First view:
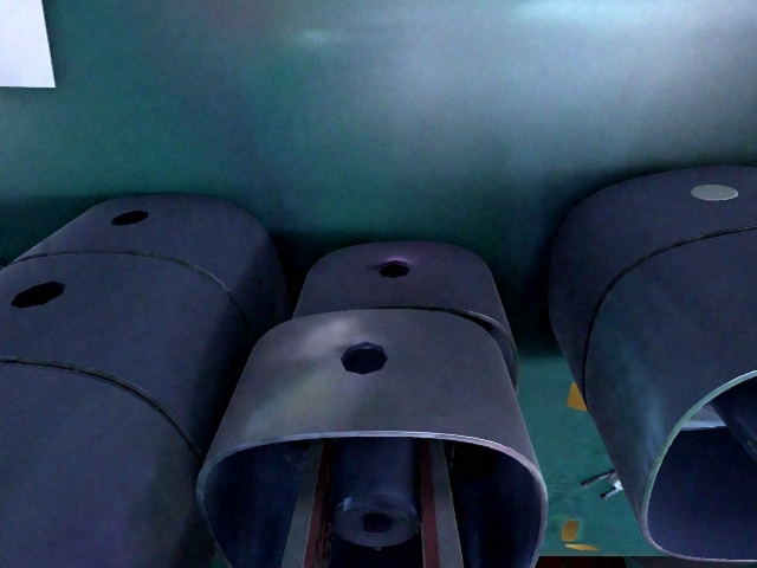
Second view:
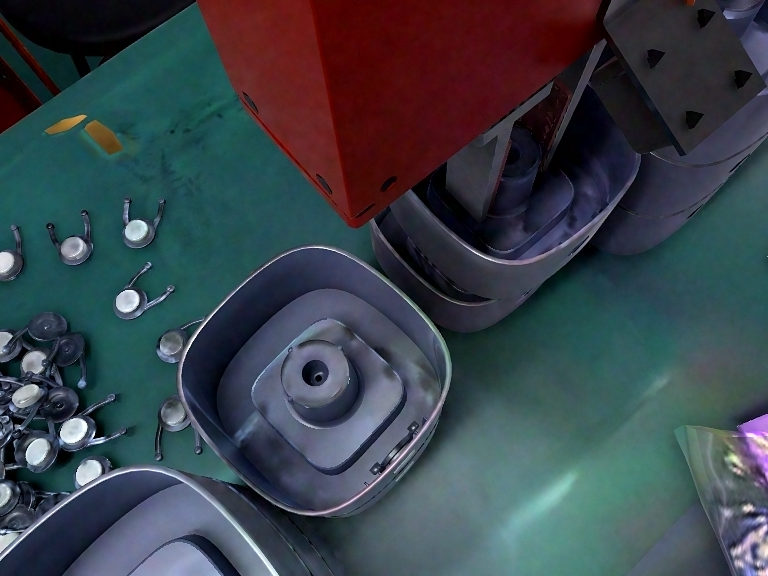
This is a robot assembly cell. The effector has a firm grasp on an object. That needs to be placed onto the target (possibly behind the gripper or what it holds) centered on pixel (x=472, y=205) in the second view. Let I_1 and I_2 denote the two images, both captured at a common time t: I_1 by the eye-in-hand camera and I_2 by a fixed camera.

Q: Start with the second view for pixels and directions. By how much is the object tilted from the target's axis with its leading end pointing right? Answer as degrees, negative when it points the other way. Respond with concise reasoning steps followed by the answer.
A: Leading end at (494, 197)
30 mm back along its center line: (505, 162)
If it were straight, that would be at (504, 159)
The difference has a component of 1.3 px right
At about 2.65 px/mm, that's 1.3 / 2.65 = 0.5 mm
Its rear end leans asin(0.5 / 30) = 1° that way, so its leading end points left
Answer: -1
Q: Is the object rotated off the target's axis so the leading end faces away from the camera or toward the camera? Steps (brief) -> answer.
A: If it were straight, the object would be seen about 29° from end-on
It's seen about 27° from end-on
Its rear end leans 29 - 27 = 2° toward the camera, so its leading end points away from the camera
Answer: Away
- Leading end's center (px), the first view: (379, 408)
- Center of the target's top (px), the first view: (399, 400)
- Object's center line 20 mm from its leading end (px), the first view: (377, 462)
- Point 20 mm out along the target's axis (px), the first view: (399, 450)
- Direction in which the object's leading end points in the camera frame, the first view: [0.03, -0.53, 0.84]
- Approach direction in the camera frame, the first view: [0.04, -0.56, 0.83]
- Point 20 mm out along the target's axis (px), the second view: (476, 183)
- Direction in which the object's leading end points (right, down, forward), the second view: [0.03, 0.31, 0.95]
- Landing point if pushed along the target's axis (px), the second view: (492, 206)
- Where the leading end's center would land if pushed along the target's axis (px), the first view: (380, 388)
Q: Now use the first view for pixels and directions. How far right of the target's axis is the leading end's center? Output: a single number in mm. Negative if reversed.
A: -6.9
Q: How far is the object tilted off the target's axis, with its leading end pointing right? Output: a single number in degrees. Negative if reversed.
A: -1
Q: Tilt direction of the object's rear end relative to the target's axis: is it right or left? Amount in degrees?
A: Right, 1 deg
